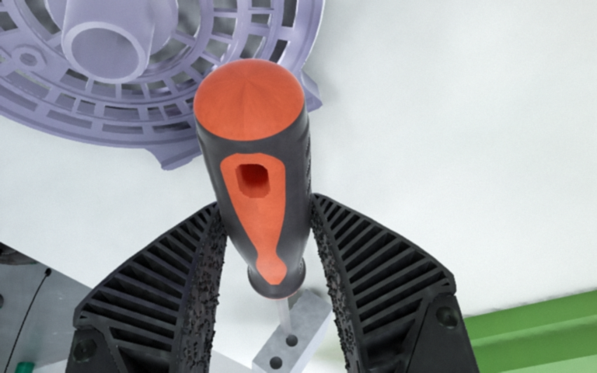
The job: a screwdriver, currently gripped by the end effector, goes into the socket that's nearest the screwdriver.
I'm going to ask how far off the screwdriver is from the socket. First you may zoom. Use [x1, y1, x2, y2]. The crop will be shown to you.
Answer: [250, 273, 350, 373]
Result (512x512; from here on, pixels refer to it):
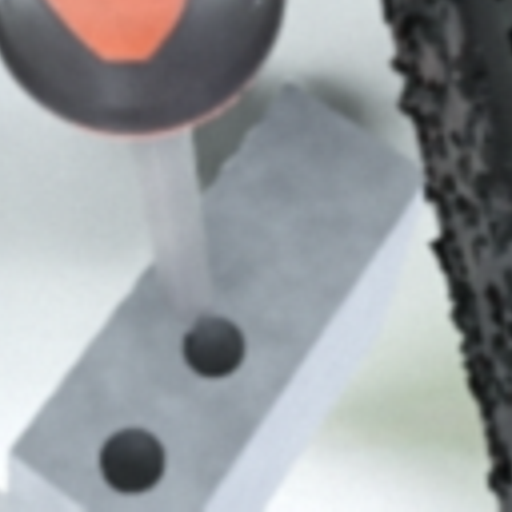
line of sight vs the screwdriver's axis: 15°
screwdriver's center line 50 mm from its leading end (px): [169, 183]
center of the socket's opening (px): [213, 346]
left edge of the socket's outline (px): [182, 341]
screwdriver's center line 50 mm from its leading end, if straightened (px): [221, 118]
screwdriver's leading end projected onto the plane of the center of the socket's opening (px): [186, 347]
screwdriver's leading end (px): [190, 320]
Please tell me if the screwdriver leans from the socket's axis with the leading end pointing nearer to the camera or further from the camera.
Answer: further
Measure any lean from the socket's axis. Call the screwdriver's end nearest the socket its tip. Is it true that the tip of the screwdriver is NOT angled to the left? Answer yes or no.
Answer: yes
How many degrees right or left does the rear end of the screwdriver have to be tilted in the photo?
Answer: 5° right.
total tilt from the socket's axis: 10°
